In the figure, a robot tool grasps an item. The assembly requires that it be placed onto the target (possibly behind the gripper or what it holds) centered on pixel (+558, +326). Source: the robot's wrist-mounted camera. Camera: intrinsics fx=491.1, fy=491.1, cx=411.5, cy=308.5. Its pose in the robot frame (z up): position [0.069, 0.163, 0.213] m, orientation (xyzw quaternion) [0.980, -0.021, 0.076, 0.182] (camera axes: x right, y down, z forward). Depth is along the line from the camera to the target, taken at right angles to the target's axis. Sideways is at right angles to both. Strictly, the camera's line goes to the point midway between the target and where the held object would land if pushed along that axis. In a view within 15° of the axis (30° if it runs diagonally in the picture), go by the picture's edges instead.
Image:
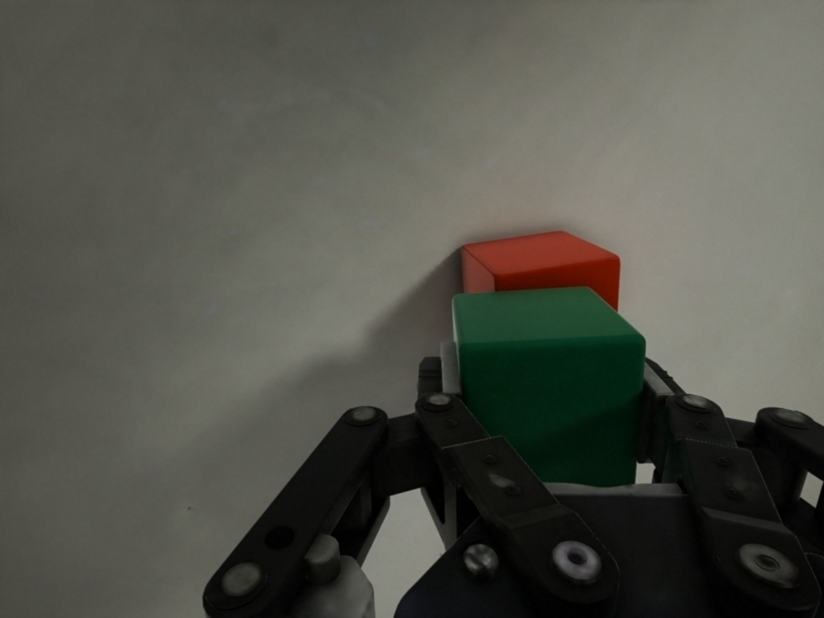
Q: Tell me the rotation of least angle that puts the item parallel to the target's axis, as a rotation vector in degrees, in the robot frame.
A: [3, 12, 0]
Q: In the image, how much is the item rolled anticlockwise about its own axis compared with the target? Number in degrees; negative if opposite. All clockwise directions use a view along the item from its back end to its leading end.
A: -2
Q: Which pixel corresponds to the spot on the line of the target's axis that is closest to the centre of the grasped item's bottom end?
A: [565, 332]
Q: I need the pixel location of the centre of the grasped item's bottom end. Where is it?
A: [520, 353]
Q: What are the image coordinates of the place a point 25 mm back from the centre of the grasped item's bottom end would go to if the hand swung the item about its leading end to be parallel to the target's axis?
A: [548, 387]
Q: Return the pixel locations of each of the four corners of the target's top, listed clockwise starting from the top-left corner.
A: [494, 275], [622, 256], [615, 371], [499, 391]
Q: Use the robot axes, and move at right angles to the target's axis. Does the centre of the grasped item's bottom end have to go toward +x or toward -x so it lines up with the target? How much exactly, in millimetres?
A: 17 mm +x
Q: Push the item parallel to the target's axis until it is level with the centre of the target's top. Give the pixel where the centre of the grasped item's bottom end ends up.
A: [514, 346]
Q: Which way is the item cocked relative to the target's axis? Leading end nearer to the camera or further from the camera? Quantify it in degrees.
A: 10 degrees further
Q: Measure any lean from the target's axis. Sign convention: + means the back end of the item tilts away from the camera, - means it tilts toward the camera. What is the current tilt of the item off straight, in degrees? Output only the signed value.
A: -10
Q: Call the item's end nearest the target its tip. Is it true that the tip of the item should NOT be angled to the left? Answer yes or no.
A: no
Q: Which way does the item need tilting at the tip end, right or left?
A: Left
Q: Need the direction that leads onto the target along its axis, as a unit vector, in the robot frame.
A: [0.00, 0.00, -1.00]
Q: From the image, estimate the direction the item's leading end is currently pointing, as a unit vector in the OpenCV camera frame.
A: [0.05, -0.31, 0.95]
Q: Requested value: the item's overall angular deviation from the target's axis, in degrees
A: 12
